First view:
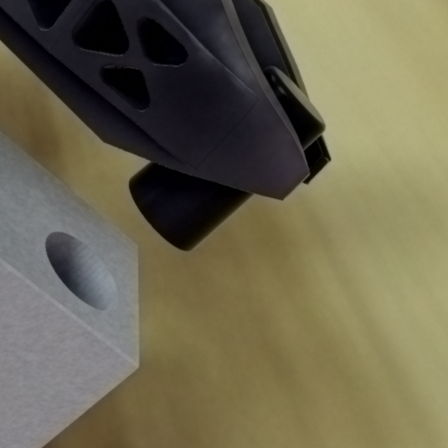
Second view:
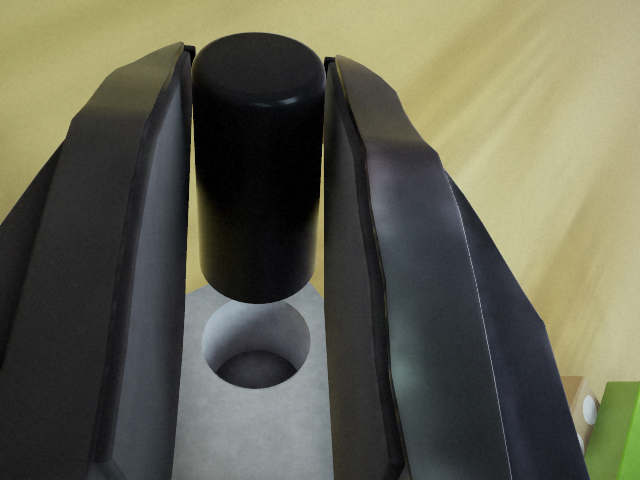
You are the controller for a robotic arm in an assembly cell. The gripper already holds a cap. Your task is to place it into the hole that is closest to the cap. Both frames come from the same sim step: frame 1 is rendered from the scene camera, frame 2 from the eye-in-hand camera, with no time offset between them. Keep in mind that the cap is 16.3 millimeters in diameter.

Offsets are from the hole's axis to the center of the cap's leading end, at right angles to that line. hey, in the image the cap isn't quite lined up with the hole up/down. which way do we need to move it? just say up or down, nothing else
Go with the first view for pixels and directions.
up

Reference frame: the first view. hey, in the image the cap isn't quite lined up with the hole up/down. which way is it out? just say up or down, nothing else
down
